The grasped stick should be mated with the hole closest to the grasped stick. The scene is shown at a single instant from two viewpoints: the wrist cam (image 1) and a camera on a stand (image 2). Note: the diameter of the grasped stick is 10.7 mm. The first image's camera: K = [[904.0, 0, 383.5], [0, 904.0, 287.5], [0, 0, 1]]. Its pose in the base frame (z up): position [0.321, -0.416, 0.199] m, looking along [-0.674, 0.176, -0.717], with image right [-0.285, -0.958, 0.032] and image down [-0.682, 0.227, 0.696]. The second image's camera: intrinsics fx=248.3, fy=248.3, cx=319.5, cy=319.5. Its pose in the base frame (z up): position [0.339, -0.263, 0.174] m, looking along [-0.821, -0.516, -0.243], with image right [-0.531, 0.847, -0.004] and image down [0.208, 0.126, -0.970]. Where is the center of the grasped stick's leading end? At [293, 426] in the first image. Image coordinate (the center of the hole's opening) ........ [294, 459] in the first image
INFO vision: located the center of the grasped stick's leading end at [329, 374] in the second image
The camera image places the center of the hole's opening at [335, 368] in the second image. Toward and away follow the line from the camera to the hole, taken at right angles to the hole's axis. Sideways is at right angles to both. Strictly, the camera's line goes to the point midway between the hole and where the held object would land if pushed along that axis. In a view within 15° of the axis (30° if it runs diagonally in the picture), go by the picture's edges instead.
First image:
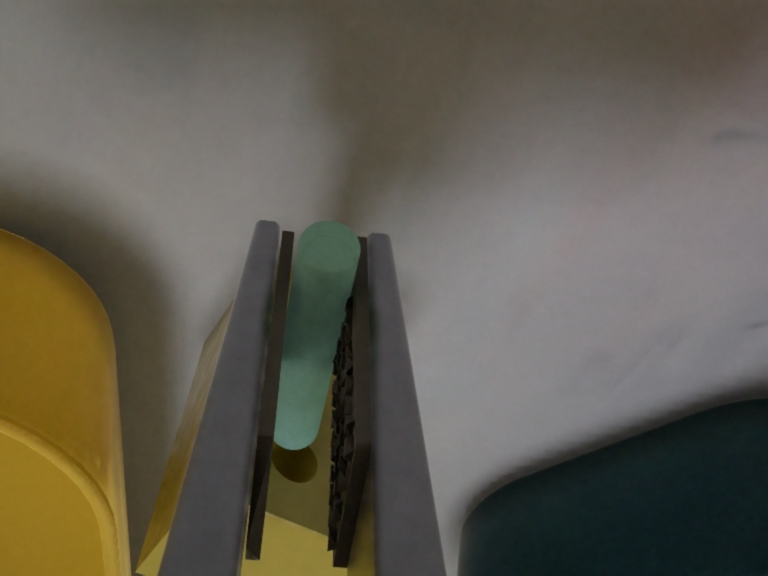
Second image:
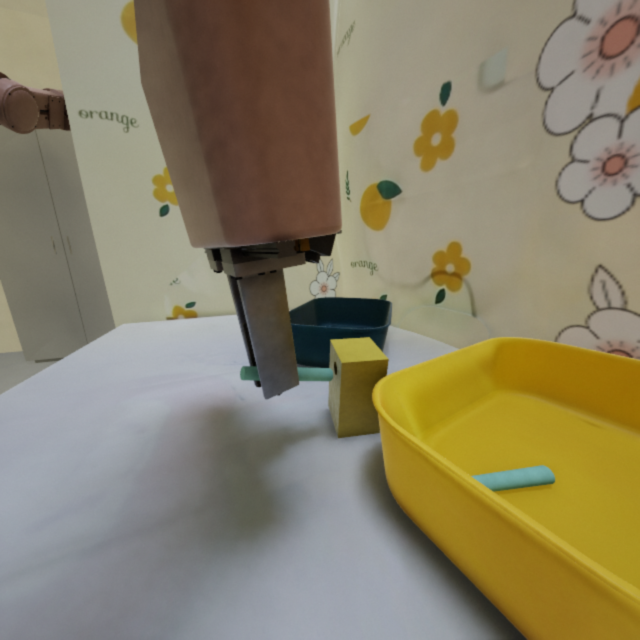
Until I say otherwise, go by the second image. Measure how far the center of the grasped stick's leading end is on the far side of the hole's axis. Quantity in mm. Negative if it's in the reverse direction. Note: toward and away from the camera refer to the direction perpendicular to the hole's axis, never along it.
-1.4
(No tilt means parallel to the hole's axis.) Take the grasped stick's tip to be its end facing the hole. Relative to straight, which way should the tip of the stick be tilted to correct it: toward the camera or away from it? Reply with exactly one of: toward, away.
toward
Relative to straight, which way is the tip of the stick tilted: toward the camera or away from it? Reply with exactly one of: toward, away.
away
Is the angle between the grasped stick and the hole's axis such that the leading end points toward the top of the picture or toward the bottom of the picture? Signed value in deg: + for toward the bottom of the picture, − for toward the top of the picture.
5
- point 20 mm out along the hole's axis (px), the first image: [340, 409]
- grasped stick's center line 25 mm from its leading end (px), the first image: [303, 379]
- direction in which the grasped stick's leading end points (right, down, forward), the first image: [-0.16, 0.49, 0.86]
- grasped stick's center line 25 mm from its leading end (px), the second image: [303, 374]
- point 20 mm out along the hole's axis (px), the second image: [311, 370]
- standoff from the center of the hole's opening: 5.8 mm
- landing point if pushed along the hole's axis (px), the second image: [336, 374]
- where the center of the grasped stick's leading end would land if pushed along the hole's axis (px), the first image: [281, 441]
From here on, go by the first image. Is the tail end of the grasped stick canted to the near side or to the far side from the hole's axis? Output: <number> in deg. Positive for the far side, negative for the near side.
-26
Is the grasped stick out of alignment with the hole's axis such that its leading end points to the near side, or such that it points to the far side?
far side
